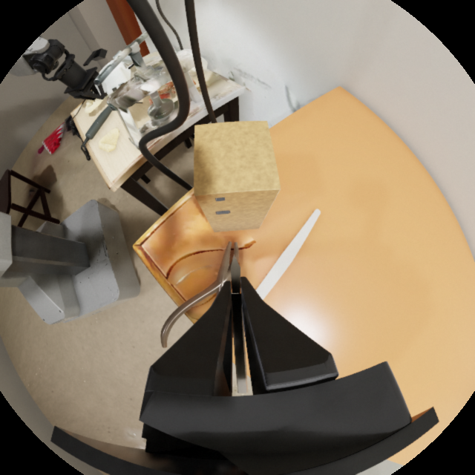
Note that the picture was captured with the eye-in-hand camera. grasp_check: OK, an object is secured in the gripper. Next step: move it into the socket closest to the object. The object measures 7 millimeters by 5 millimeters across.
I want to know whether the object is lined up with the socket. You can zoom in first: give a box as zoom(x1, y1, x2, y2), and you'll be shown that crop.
zoom(140, 180, 280, 320)
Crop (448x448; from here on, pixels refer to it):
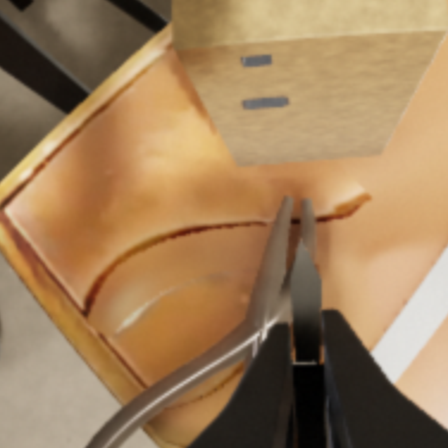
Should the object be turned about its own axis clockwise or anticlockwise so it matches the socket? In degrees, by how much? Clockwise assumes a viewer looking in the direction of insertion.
Unclear from this view: probably between 25° clockwise and 6° anticlockwise. A closer look or another angle would help.
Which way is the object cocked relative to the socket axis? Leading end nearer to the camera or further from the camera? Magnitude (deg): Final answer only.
nearer, 2°
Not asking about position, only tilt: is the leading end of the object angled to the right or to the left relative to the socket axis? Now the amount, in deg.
right, 1°
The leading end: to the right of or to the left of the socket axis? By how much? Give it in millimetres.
right, 4.9 mm
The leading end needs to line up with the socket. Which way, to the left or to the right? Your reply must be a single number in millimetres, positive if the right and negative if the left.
-4.9
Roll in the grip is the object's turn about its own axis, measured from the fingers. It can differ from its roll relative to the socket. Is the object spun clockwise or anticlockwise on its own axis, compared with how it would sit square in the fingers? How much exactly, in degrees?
Hard to tell from this view: probably between 7° clockwise and 24° anticlockwise. I'd look again from closer, or from another side.
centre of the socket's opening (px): (265, 103)
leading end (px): (301, 238)
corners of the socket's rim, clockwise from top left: (244, 100), (285, 96), (286, 105), (246, 109)
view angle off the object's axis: 87°
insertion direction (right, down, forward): [-0.08, -0.98, 0.17]
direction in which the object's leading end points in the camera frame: [-0.06, -0.99, 0.14]
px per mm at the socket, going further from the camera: 1.5
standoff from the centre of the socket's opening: 27.4 mm
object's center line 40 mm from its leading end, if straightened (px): (318, 442)
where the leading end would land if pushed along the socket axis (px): (290, 101)
